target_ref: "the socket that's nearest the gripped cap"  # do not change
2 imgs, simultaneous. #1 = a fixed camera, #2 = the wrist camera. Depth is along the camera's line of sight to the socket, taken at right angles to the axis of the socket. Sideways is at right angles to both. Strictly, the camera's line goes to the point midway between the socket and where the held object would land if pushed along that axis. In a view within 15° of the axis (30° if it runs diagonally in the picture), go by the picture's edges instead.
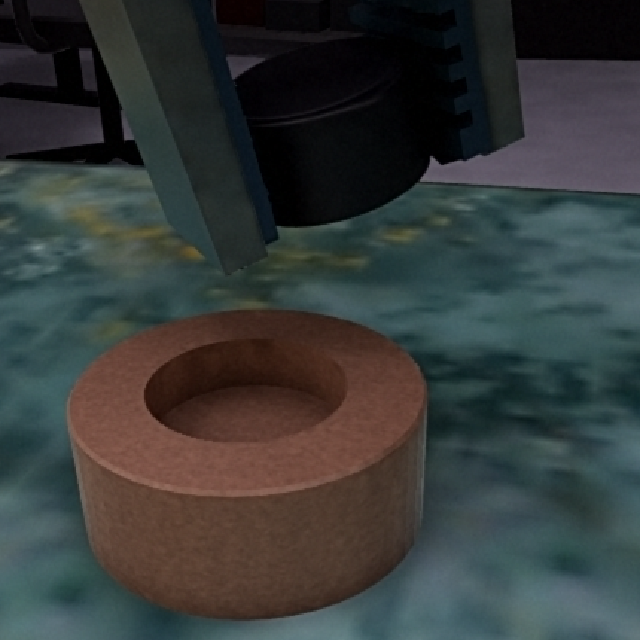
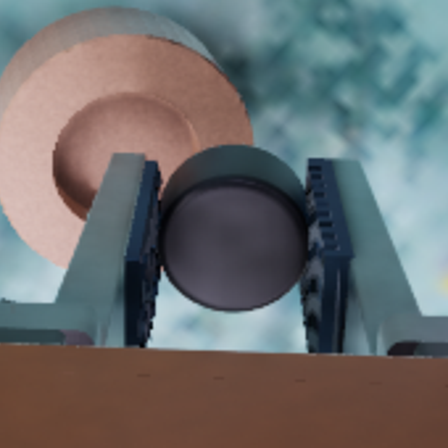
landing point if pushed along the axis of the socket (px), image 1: [335, 359]
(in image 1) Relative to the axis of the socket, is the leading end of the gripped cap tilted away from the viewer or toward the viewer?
away
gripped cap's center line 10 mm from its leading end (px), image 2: [233, 238]
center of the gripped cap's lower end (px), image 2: [233, 212]
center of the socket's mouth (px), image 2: [127, 164]
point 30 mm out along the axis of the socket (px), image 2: [153, 229]
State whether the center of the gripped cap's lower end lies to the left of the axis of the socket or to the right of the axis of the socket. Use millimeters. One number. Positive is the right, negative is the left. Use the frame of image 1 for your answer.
13.0
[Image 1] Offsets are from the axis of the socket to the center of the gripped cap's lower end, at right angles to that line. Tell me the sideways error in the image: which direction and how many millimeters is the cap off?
Right, 13.0 mm
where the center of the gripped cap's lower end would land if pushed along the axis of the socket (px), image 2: [201, 155]
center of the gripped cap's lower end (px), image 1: [333, 177]
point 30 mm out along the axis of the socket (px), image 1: [232, 181]
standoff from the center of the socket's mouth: 27.7 mm
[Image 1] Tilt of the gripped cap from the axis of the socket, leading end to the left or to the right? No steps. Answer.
right
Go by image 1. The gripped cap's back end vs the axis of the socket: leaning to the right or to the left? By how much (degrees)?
12° left
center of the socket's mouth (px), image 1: [245, 386]
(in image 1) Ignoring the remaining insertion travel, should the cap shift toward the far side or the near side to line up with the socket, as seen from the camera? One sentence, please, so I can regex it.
It should shift toward the near side.
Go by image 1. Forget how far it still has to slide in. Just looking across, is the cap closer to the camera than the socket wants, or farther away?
farther away
